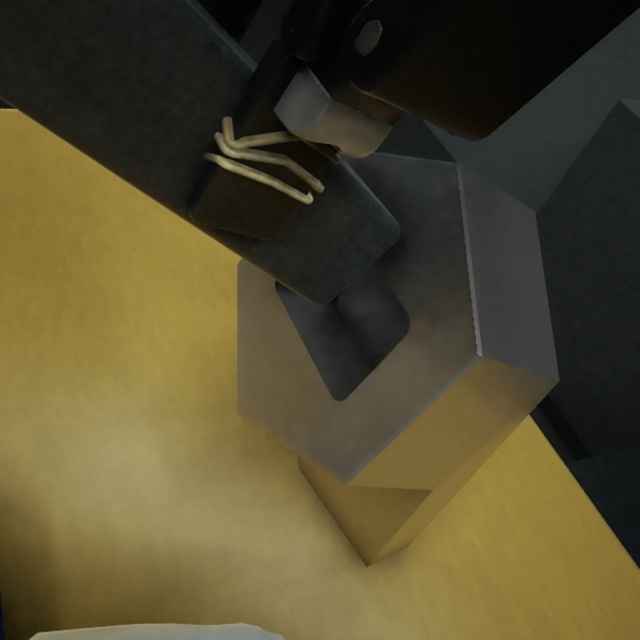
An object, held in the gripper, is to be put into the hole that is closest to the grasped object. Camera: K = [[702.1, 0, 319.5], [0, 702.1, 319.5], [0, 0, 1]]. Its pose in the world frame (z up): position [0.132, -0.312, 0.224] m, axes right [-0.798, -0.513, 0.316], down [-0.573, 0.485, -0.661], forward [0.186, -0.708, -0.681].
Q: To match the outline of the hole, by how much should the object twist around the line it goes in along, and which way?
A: Clockwise, 2°.

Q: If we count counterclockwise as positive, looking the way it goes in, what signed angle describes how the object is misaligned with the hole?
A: 2°

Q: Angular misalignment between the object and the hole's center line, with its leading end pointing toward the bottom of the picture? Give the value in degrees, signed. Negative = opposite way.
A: 10

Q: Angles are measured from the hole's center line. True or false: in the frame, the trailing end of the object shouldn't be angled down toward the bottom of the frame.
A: False

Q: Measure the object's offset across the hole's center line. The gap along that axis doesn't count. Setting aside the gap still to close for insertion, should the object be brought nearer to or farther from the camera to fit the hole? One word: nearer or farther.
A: nearer

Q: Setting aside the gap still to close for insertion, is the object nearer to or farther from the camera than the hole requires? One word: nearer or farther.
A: farther

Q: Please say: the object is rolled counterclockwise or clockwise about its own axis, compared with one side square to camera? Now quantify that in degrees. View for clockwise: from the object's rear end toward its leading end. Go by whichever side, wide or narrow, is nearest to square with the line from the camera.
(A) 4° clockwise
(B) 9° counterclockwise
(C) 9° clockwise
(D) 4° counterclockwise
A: C

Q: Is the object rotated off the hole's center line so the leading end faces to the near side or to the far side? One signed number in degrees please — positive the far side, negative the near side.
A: 10

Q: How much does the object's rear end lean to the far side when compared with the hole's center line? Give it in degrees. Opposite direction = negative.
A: -10

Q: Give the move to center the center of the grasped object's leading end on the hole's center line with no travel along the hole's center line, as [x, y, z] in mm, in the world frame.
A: [-13.2, 15.2, -11.1]

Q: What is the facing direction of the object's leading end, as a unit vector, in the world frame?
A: [-0.42, -0.68, -0.60]

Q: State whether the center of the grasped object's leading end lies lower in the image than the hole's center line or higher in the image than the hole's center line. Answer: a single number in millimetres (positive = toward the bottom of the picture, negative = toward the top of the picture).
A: -21

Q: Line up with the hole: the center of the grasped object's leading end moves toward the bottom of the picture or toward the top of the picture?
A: down

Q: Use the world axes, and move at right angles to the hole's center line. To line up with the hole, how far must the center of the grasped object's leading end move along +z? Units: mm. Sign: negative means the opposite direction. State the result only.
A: -11
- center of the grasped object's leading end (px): (323, 219)
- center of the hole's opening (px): (335, 301)
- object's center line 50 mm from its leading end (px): (216, 126)
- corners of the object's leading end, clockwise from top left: (252, 204), (322, 137), (406, 238), (324, 310)
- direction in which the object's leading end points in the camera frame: [0.49, 0.31, 0.81]
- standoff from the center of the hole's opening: 6 mm
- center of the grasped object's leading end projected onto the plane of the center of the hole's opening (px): (338, 226)
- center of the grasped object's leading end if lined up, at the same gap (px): (320, 296)
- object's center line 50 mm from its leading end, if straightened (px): (179, 156)
